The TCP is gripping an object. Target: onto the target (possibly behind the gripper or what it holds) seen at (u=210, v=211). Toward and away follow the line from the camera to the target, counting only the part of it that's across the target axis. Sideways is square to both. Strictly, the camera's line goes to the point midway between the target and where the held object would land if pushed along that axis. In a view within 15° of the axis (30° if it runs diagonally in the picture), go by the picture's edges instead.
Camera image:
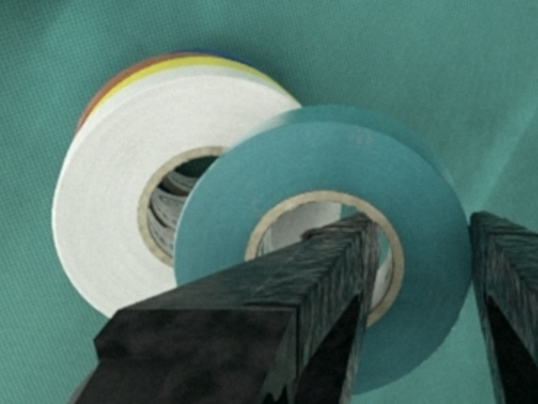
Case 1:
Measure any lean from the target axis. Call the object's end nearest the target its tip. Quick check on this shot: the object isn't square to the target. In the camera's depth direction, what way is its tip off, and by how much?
Away from the camera, 10°
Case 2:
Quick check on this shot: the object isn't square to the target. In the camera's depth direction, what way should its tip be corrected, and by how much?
Toward the camera, 10°
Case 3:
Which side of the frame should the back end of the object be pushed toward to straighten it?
Right
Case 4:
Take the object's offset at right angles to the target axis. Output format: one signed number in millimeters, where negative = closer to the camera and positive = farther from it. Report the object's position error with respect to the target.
12.9
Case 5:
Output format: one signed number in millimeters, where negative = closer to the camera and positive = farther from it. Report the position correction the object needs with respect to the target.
-12.9
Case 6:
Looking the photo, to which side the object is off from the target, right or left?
Right
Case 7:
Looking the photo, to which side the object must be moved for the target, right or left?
Left
